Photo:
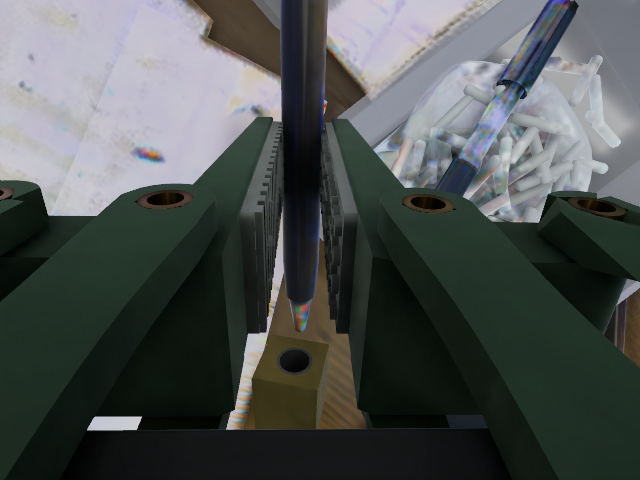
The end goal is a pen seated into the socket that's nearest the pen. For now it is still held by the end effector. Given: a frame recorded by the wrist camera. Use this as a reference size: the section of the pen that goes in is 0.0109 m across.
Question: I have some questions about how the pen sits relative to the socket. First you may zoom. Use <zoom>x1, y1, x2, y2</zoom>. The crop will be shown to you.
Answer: <zoom>230, 240, 380, 390</zoom>
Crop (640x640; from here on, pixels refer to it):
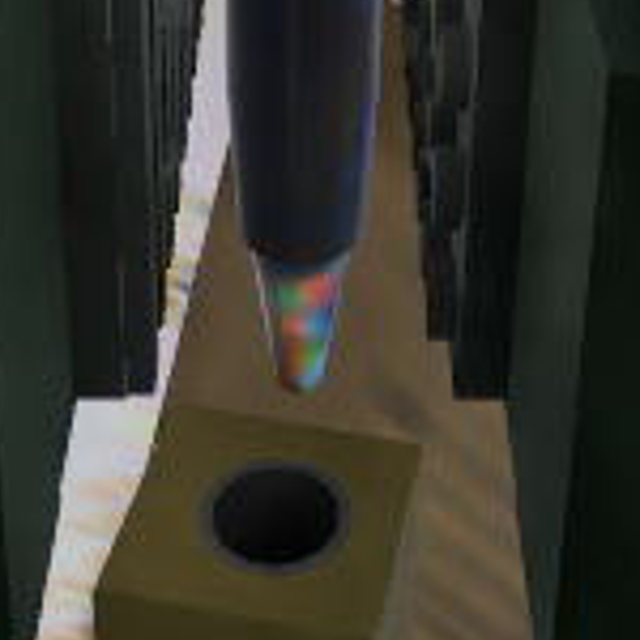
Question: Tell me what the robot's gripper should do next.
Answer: Move the pen 2.0 mm left and 3.7 mm towards the camera. Then guide it straight in.
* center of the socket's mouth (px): [275, 515]
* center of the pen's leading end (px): [298, 393]
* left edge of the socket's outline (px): [210, 515]
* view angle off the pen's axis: 47 degrees
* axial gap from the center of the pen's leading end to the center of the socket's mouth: 11.2 mm
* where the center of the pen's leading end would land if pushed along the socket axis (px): [297, 484]
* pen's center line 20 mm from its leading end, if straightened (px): [301, 213]
